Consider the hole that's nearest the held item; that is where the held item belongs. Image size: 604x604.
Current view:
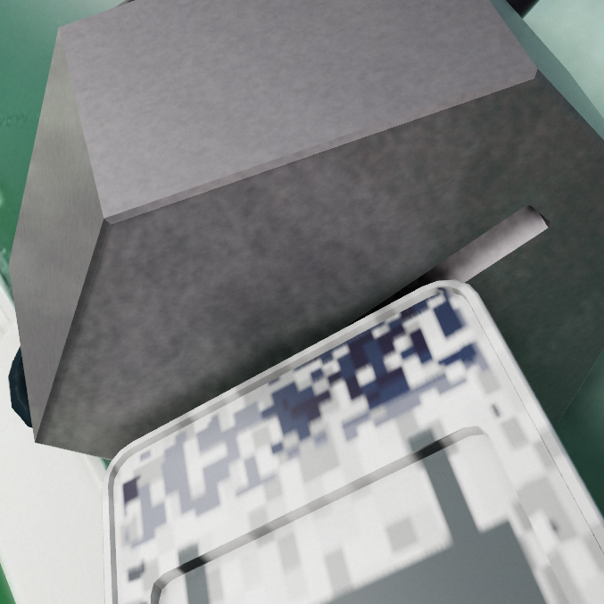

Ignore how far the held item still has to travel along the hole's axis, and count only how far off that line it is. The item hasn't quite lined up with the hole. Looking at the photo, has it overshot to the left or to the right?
It has overshot to the left.
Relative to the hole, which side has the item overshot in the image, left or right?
Left
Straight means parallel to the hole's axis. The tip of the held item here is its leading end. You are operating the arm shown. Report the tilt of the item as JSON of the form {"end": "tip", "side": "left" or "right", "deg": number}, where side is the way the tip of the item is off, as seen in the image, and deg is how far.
{"end": "tip", "side": "right", "deg": 3}
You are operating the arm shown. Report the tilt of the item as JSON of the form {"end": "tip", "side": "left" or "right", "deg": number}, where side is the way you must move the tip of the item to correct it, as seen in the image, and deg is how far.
{"end": "tip", "side": "left", "deg": 3}
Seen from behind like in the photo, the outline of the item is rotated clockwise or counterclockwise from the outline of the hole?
clockwise
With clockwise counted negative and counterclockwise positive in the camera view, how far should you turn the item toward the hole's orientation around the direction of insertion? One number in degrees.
+13°
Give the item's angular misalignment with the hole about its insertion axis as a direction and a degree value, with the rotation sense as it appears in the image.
clockwise 13 deg
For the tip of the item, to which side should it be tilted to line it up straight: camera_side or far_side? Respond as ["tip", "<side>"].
["tip", "camera_side"]
